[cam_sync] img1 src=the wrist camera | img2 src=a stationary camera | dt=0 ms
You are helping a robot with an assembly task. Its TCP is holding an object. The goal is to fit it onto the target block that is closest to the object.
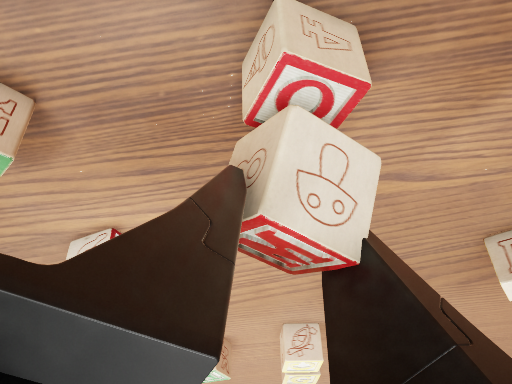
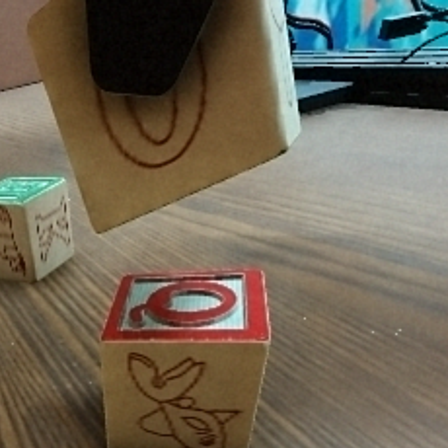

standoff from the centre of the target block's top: 20.0 mm
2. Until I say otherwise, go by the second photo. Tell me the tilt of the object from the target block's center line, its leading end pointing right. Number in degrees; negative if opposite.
18.0
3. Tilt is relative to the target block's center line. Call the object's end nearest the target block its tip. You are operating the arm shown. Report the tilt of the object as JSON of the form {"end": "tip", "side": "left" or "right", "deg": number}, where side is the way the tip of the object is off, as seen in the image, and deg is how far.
{"end": "tip", "side": "right", "deg": 18.0}
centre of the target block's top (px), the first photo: (305, 105)
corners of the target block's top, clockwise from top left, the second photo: (121, 273), (264, 266), (273, 340), (96, 340)
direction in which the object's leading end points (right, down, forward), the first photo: [0.27, -0.88, 0.40]
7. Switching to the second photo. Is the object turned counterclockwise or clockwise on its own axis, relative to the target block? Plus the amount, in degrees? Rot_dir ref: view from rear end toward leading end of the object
clockwise, 8.7 deg
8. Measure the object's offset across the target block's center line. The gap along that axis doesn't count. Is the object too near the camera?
No
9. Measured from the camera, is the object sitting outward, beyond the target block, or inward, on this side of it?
Outward
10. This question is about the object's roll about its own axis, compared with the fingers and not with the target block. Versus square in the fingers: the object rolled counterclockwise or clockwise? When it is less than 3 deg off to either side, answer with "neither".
clockwise
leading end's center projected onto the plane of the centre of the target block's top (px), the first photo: (299, 100)
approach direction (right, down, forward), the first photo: [-0.02, -0.80, 0.61]
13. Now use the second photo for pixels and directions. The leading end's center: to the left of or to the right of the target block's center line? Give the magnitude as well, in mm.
right, 1.1 mm
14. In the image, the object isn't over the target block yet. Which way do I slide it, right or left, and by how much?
Left, 1.1 mm
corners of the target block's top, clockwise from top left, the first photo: (283, 49), (375, 84), (322, 149), (240, 124)
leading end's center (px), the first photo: (305, 149)
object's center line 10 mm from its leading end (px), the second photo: (183, 120)
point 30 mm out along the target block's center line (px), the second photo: (196, 118)
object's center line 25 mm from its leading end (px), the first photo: (283, 232)
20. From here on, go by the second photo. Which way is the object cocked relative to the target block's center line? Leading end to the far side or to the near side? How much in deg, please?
near side, 11.4 deg
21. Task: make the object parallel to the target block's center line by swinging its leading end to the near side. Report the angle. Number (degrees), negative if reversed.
-11.4
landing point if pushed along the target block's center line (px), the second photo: (191, 295)
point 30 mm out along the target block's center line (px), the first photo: (315, 182)
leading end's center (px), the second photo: (199, 185)
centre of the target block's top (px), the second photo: (185, 301)
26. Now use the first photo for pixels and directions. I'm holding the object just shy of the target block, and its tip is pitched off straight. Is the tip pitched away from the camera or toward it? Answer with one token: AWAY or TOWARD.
TOWARD
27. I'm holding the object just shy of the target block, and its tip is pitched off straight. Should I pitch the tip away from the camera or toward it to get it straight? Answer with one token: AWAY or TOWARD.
AWAY
